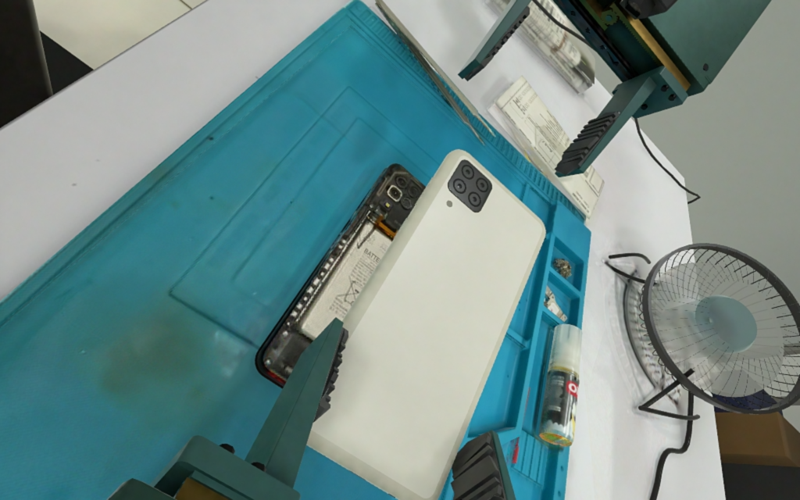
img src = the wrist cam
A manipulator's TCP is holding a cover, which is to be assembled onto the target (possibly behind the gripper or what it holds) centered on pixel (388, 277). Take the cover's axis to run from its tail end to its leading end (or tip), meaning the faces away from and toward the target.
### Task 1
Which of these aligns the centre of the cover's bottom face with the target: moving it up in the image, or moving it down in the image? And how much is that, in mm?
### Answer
26.0 mm up
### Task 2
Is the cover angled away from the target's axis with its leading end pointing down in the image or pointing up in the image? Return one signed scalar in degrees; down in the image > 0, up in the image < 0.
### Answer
-5
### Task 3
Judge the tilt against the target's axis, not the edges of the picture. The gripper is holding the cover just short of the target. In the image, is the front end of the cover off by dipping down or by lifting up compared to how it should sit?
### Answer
up
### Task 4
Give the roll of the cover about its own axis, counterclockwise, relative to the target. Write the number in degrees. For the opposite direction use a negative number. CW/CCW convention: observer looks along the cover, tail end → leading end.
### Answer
0
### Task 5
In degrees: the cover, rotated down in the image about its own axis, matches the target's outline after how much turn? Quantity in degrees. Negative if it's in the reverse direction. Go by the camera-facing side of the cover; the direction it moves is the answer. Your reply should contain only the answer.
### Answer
0
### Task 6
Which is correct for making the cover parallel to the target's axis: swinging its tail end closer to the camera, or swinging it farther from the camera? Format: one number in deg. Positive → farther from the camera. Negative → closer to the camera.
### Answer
9
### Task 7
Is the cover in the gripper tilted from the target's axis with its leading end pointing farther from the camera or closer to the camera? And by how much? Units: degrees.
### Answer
9° farther
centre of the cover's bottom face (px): [439, 305]
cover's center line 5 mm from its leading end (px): [445, 304]
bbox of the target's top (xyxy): [253, 157, 470, 444]
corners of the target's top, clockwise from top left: [395, 157], [470, 224], [379, 444], [253, 363]
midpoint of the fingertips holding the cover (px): [403, 397]
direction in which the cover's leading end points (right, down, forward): [-0.45, 0.23, 0.86]
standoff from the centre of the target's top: 38.7 mm
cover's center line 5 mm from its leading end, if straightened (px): [445, 302]
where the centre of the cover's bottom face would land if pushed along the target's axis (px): [398, 321]
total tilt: 10°
